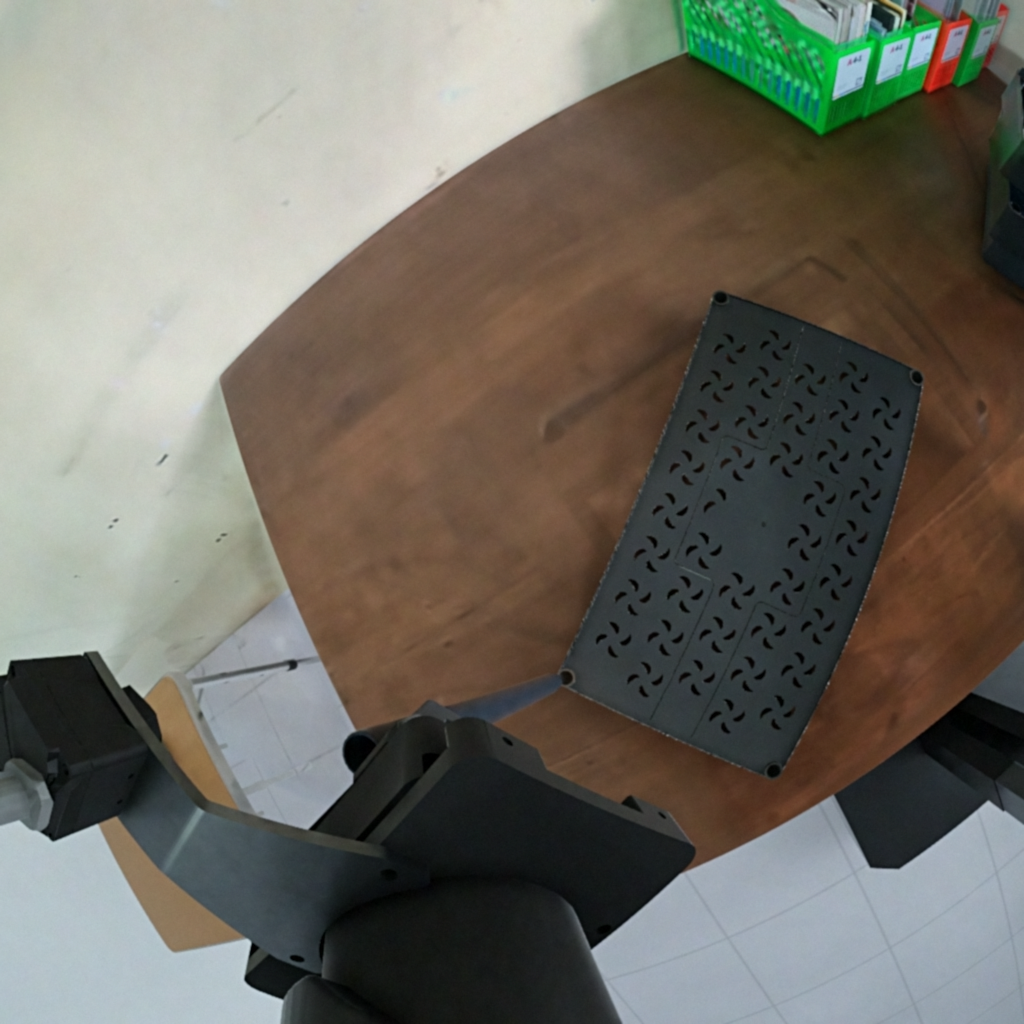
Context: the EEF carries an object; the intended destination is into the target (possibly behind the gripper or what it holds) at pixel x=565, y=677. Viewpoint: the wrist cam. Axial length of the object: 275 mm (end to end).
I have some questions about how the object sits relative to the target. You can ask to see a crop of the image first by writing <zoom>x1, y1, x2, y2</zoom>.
<zoom>520, 620, 620, 720</zoom>
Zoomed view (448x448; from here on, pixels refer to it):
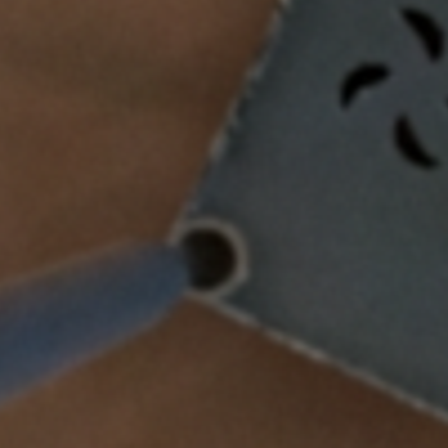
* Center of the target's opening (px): [204, 259]
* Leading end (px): [154, 275]
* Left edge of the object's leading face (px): [120, 273]
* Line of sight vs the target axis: 17 degrees
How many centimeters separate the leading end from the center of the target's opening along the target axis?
Hard to tell from this far: roughly 2.6 to 7.1 cm. A closer look would settle it.
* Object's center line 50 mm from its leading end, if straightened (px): [81, 336]
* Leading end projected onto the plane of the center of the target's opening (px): [193, 242]
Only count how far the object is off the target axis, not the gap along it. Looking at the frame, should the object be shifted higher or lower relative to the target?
Lower
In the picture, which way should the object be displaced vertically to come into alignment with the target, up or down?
Down
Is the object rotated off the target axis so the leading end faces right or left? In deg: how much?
Left, 1 degree
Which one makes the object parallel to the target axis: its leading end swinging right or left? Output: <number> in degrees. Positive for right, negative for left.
1
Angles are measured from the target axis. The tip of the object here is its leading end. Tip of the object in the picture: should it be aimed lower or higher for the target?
higher
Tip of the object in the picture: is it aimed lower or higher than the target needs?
lower
